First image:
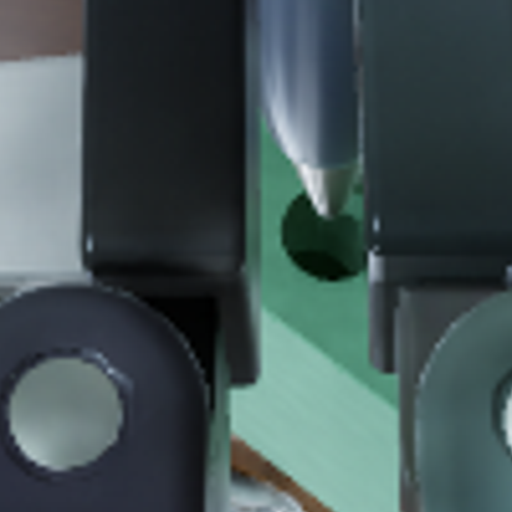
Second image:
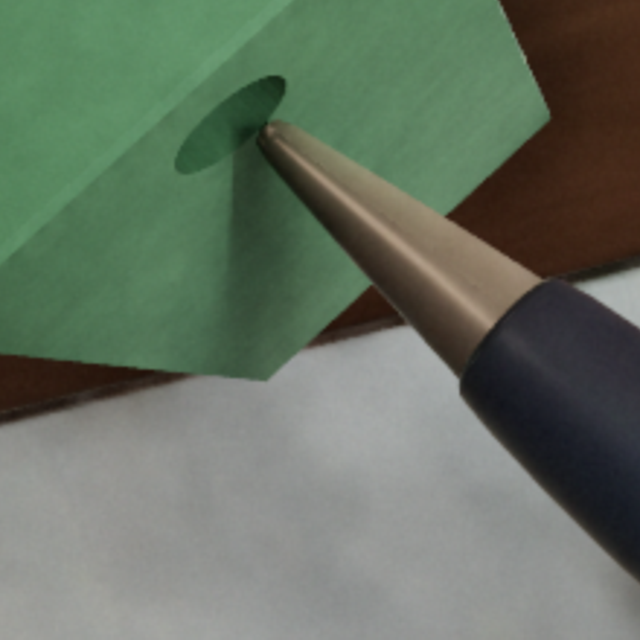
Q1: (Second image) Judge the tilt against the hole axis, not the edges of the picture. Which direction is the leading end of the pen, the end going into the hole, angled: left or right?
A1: left
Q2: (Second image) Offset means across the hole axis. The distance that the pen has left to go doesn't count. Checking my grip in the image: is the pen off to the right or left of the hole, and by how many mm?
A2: Right, 1.1 mm
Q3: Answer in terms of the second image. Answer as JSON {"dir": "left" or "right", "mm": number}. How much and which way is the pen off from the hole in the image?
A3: {"dir": "right", "mm": 1.1}
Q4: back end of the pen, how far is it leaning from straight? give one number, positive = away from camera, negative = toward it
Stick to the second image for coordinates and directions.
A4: -2°
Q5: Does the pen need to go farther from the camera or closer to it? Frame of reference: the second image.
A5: Closer to the camera, by 1.1 mm.
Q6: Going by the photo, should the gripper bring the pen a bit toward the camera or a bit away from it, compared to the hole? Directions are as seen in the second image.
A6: A bit toward the camera, 1.1 mm.
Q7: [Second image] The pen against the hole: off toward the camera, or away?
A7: away
